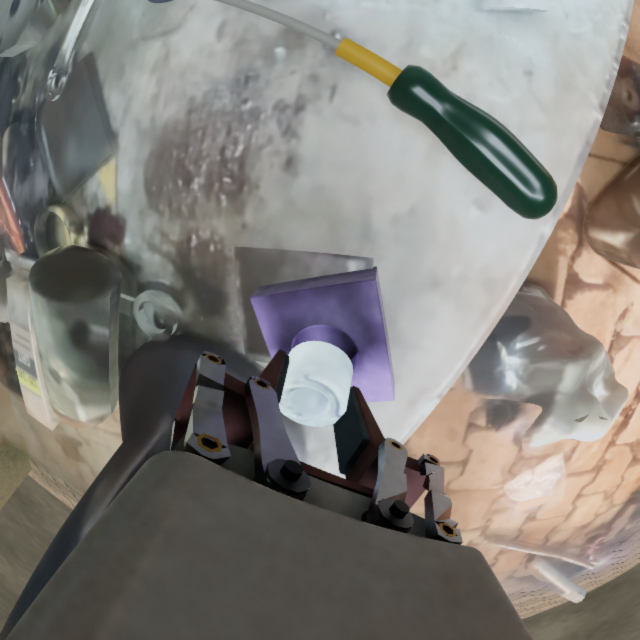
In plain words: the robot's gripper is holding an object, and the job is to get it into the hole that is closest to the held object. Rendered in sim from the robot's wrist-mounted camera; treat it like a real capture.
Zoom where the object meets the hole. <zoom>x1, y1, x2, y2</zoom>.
<zoom>280, 300, 410, 430</zoom>
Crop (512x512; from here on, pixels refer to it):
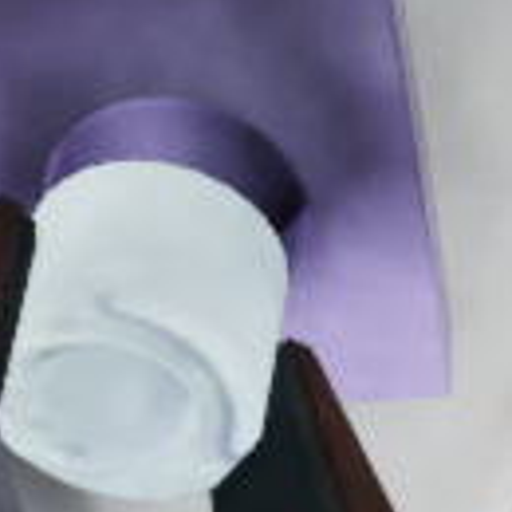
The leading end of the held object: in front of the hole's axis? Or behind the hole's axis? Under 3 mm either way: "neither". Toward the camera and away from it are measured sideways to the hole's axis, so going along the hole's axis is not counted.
neither
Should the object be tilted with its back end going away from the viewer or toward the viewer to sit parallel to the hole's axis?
toward
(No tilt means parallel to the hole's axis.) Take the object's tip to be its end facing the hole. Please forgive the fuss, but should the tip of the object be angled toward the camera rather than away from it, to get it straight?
No
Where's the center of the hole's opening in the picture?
(173, 214)
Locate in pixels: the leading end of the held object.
(156, 267)
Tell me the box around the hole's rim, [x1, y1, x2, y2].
[44, 97, 307, 317]
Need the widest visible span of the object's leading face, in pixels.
264
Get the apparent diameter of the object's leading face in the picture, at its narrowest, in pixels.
192
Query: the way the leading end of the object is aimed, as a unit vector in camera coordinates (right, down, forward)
[0.19, -0.54, 0.82]
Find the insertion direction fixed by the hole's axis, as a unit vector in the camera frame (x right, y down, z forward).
[0.18, -0.48, 0.86]
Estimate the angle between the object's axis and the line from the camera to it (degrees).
43
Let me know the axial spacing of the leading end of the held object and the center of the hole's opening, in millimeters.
12.6
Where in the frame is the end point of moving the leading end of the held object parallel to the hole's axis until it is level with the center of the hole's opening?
(171, 216)
